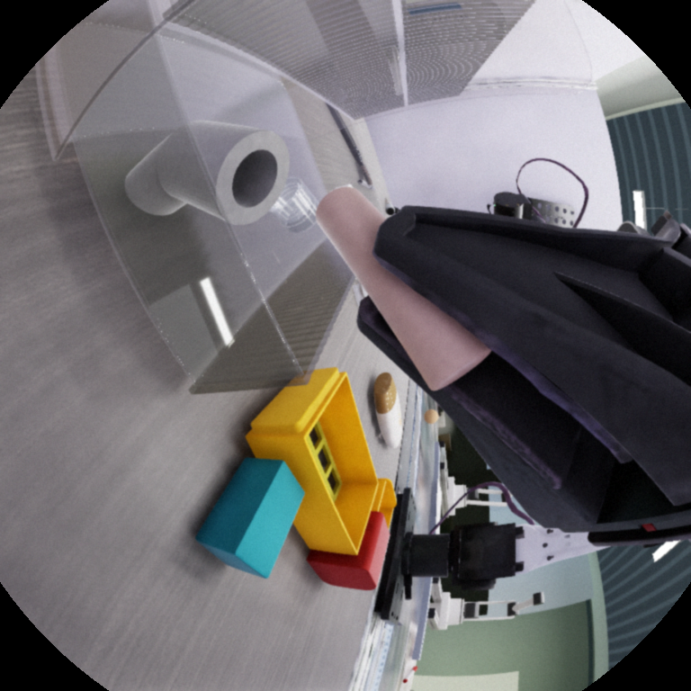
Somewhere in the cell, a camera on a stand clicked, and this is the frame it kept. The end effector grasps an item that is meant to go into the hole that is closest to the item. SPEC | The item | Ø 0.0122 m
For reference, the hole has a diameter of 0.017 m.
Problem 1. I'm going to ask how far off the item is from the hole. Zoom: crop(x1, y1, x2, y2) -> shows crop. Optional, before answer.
crop(130, 0, 550, 420)
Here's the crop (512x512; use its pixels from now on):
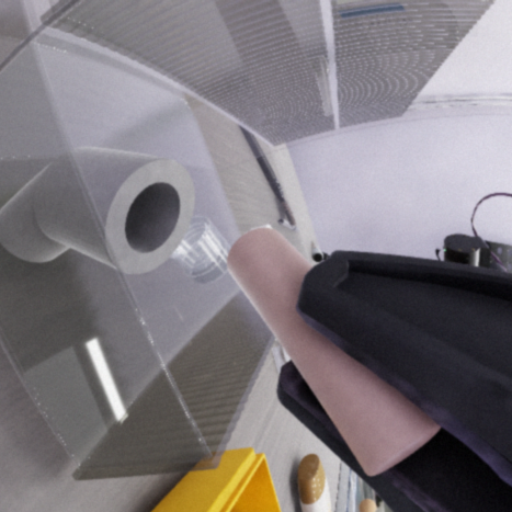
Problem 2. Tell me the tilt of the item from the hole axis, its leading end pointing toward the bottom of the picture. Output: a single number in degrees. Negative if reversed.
-17
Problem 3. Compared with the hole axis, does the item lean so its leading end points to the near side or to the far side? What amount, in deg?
25° to the far side
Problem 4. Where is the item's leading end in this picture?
[256, 255]
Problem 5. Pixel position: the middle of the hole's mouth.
[154, 218]
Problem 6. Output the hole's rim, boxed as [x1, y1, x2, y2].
[124, 182, 180, 253]
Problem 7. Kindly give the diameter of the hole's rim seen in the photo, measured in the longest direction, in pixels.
75
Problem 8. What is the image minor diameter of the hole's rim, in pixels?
49
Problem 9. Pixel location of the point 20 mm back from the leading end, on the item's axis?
[313, 324]
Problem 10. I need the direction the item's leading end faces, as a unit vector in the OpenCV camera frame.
[-0.46, -0.80, 0.39]
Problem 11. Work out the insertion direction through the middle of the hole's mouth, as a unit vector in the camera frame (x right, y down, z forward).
[-0.83, -0.52, 0.18]
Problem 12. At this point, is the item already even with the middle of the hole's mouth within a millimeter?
no
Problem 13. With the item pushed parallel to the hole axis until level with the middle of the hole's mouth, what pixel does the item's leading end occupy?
[155, 216]
